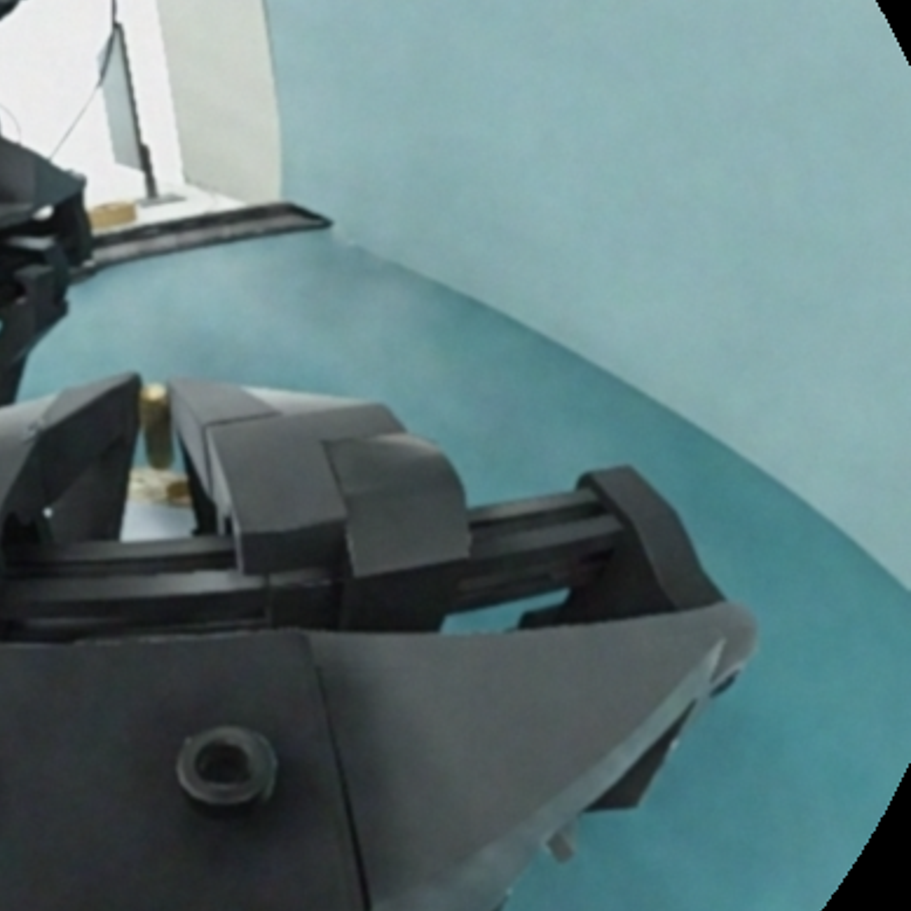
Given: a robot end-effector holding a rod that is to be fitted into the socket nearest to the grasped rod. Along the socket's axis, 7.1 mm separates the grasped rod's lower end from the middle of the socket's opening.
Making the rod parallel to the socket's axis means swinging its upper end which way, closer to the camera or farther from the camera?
farther
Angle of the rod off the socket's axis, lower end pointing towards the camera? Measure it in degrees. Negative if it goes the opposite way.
-10
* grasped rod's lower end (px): [161, 464]
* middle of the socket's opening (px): [180, 489]
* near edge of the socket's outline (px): [181, 498]
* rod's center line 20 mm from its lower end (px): [154, 406]
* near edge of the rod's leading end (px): [162, 473]
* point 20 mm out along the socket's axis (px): [169, 427]
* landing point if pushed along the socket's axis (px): [165, 485]
